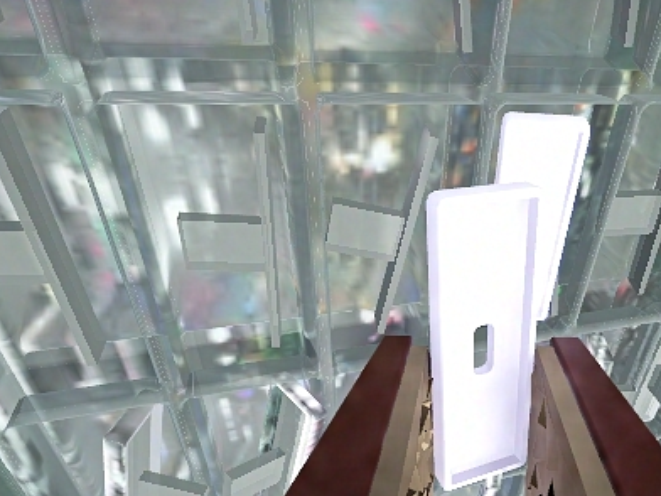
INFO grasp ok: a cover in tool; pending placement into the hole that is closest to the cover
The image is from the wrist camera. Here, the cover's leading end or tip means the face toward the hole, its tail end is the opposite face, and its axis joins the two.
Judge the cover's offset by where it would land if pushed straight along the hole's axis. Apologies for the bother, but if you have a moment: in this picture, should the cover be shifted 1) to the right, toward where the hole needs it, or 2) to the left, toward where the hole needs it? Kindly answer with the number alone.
2
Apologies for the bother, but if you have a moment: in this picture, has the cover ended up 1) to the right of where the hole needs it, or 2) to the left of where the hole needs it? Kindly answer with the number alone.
1
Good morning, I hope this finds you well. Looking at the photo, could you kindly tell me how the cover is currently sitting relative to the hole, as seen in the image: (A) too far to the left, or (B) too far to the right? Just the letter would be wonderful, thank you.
B
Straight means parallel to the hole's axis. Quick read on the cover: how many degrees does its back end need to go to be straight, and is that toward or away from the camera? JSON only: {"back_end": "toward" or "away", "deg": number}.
{"back_end": "away", "deg": 10}
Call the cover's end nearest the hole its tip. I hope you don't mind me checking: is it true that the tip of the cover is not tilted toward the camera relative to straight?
Yes
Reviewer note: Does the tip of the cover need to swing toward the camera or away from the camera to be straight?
The tip needs to swing 10° toward the camera.
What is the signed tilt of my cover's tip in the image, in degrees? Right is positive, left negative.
-10°
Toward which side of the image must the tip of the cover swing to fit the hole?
Right
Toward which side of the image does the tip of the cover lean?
Left
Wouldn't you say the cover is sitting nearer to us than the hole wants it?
Yes
